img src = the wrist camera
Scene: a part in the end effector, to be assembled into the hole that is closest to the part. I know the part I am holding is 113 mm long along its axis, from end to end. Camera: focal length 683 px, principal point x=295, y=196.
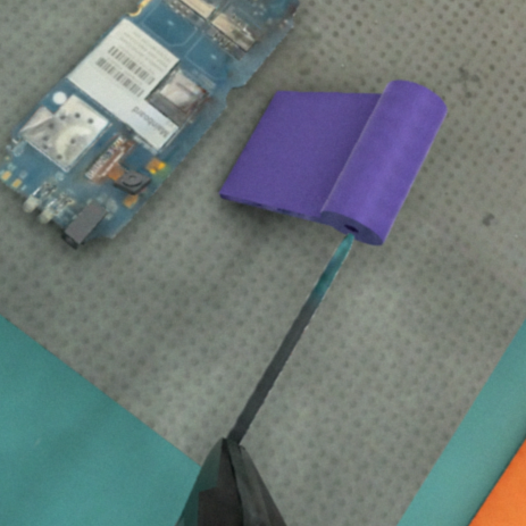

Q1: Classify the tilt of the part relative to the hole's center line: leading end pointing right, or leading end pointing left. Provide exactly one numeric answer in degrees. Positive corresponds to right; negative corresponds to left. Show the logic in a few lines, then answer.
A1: Leading end at x=351, y=234
50 mm back along its center line: x=255, y=400
If it were straight, that would be at x=265, y=406
The difference has a component of 10.8 px left
At about 4.02 px/mm, that's 10.8 / 4.02 = 2.7 mm
Its tail end leans asin(2.7 / 50) = 3° that way, so its leading end points right
=> 3

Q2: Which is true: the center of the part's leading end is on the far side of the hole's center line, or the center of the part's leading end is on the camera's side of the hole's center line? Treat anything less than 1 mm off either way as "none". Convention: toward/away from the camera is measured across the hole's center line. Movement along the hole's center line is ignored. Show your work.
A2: Leading end at x=351, y=234, hole at x=351, y=228
Gap along the axis ≈ 2.6 mm
Pushed straight in, it lands at x=355, y=226
Its miss has a component of 3.5 px towards the camera
Scale that way ≈ 0.93 px/mm
Offset = 3.5 / 0.93 = 3.8 mm
=> Camera's side

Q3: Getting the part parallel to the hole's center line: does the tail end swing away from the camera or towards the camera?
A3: Away
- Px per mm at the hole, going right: 3.6
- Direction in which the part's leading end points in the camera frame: [0.50, -0.80, 0.33]
